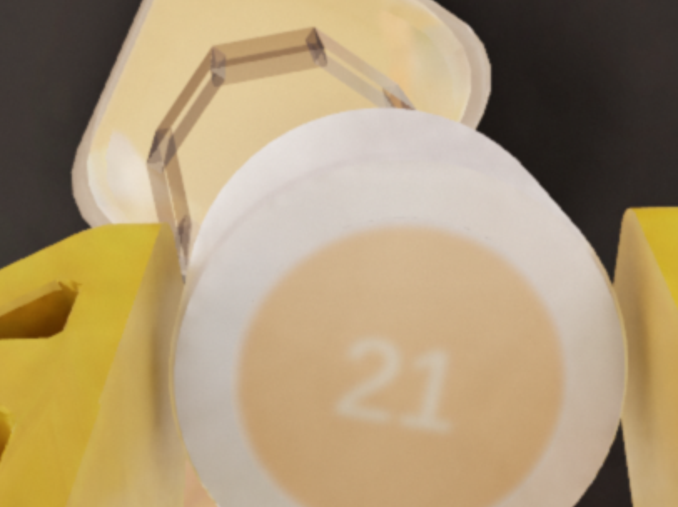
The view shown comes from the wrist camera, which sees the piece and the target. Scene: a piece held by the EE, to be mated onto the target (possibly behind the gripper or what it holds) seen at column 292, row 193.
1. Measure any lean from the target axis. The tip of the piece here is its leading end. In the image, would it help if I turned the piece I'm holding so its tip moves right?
No

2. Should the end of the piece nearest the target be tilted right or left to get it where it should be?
left

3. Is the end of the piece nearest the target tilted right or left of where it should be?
right

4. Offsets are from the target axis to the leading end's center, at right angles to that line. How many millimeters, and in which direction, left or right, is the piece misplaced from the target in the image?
6 mm, right

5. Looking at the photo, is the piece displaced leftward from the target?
No

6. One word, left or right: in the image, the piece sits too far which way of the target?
right

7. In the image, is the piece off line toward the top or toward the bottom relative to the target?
Toward the bottom
